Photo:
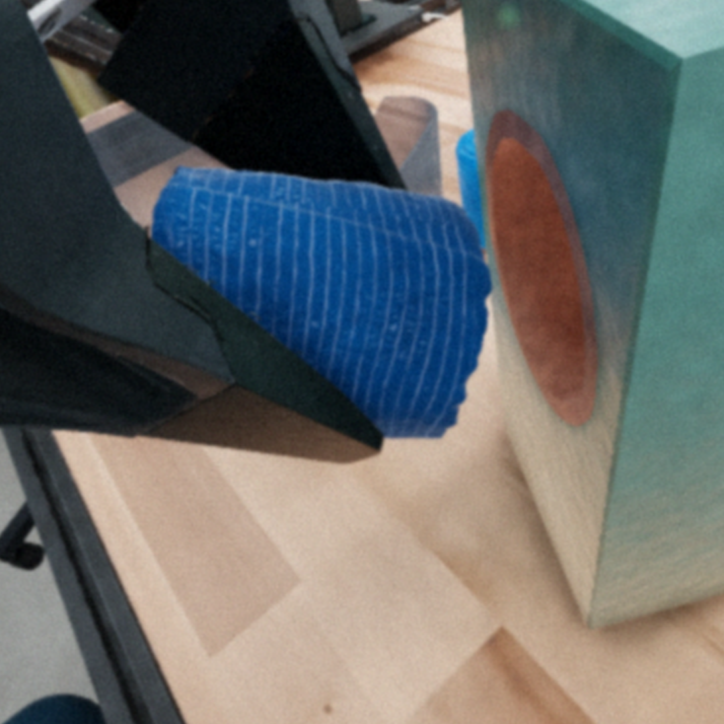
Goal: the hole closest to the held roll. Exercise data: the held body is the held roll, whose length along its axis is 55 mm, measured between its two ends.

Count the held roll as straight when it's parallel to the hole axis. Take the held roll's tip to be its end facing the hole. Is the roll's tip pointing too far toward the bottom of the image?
Yes
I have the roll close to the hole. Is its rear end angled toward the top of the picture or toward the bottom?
Top
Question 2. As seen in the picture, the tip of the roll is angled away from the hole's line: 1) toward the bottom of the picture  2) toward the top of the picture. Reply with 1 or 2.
1
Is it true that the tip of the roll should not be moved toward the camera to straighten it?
No
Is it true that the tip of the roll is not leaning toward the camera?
Yes
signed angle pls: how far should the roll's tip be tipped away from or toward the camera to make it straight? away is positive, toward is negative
-11°
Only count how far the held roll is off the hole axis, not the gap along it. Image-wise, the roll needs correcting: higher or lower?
Higher
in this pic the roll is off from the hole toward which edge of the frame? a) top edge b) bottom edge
b
